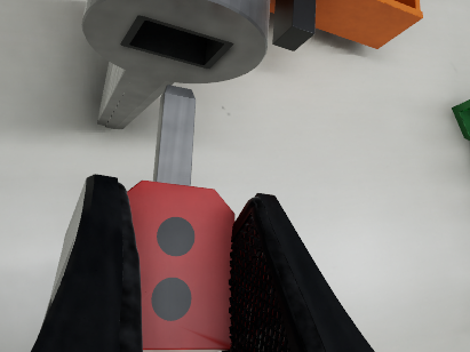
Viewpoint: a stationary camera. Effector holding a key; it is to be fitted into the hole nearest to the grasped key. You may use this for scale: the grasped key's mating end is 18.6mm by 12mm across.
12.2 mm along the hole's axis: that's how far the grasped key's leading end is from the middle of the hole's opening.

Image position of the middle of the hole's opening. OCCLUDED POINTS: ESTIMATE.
(176, 44)
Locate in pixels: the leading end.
(179, 87)
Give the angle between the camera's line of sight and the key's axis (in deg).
62.9°
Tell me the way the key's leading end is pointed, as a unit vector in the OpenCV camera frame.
[-0.03, -0.88, 0.47]
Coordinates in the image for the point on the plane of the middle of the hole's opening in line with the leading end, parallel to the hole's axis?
(184, 44)
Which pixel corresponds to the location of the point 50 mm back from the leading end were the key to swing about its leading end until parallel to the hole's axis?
(150, 308)
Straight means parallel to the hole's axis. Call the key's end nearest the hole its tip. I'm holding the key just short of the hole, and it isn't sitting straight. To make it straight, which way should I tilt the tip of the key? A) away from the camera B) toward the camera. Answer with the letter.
B
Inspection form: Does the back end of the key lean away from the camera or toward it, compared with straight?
The back end leans 2.1° toward the camera.
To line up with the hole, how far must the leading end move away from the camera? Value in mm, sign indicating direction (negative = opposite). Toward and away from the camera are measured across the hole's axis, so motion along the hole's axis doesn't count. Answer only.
+0.7
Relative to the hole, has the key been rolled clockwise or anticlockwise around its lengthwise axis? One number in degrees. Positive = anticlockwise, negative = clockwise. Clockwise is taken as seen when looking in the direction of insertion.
+1.9
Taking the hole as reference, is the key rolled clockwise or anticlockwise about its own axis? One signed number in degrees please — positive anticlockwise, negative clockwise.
+1.9
